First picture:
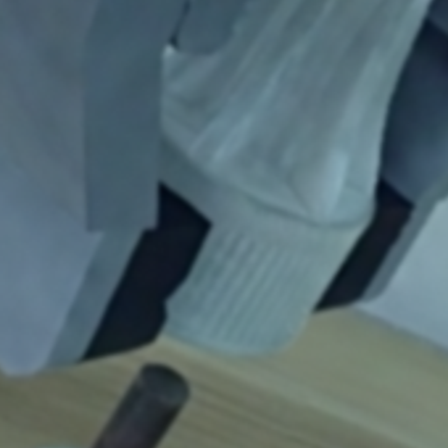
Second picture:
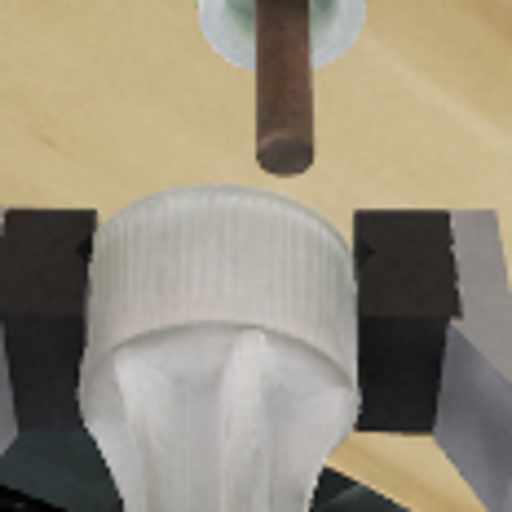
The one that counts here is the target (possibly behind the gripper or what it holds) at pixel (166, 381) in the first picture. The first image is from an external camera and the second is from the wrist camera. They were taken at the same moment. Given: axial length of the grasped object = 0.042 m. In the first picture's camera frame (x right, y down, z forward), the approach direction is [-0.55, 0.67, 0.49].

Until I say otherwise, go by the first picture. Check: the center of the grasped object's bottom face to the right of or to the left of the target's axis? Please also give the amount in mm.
5 mm left
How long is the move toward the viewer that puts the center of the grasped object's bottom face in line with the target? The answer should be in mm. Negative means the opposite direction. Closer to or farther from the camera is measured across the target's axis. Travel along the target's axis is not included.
-5
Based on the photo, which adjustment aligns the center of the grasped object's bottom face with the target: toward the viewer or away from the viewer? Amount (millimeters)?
5 mm away
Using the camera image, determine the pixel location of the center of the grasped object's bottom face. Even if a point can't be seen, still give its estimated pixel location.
[183, 266]
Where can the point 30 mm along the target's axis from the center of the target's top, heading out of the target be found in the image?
[289, 189]
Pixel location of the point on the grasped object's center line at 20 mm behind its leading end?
[272, 116]
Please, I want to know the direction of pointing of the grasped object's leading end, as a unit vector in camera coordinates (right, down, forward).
[-0.55, 0.68, 0.49]
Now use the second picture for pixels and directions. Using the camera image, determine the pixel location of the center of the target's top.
[285, 158]
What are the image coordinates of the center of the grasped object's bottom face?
[219, 272]
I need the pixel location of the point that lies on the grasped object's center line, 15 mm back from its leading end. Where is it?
[217, 390]
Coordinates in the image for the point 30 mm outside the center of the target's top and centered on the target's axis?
[291, 377]
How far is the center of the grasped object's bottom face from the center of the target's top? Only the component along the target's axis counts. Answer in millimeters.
18 mm
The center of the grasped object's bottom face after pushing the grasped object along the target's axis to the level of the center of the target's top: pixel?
[220, 147]
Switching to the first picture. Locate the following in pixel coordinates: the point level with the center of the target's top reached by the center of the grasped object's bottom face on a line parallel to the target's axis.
[112, 381]
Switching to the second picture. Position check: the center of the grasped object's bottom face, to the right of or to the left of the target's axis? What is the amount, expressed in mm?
7 mm left
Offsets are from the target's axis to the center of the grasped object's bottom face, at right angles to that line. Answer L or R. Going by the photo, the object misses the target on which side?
L
